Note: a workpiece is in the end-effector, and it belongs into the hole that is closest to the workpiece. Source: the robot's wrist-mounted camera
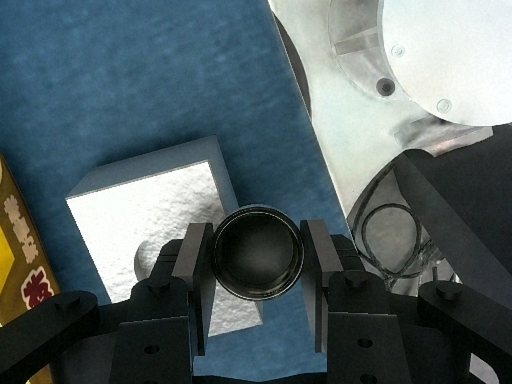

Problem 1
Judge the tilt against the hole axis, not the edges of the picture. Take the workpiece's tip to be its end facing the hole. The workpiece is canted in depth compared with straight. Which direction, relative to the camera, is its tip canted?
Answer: Away from the camera
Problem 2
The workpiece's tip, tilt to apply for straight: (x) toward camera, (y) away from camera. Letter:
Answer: x
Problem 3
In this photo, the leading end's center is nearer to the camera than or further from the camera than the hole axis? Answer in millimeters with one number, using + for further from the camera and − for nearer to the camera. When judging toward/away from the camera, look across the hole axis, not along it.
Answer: -15
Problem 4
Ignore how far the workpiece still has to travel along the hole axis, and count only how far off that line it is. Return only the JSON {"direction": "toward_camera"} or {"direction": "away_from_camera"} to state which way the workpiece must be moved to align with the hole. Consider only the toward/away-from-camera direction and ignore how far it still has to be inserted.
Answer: {"direction": "away_from_camera"}
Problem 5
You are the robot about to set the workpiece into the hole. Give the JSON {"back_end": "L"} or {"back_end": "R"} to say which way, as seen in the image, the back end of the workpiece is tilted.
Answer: {"back_end": "L"}
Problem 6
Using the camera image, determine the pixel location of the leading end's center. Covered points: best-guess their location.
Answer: (257, 246)
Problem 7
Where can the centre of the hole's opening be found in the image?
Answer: (176, 267)
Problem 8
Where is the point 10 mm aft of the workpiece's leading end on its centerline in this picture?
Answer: (257, 253)
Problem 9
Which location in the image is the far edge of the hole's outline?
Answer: (172, 303)
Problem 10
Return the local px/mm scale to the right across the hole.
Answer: 3.1
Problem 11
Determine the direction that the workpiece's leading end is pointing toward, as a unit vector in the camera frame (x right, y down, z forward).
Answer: [0.00, -0.09, 1.00]
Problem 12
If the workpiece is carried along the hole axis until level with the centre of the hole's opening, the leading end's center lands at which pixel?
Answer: (257, 236)
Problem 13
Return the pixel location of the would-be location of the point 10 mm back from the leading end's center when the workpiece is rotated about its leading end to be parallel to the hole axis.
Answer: (257, 262)
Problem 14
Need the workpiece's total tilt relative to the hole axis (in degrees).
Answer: 16°
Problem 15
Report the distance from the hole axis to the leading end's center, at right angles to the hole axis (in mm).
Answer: 29 mm
